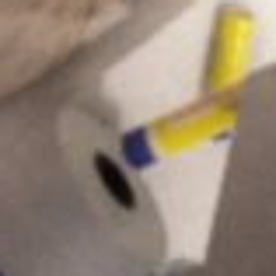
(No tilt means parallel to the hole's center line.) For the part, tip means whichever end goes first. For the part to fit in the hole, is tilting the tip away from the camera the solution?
No

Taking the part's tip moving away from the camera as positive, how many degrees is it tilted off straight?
10.4°

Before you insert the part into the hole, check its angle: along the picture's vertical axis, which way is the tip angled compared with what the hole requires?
Up

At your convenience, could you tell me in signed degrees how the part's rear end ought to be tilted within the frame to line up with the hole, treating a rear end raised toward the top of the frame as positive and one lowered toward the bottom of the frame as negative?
+12.7°

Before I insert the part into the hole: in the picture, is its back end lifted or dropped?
Dropped

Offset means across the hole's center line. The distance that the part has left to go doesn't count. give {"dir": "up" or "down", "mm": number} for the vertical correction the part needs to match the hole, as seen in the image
{"dir": "down", "mm": 3.6}

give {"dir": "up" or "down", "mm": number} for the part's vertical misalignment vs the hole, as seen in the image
{"dir": "up", "mm": 3.6}

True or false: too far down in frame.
False
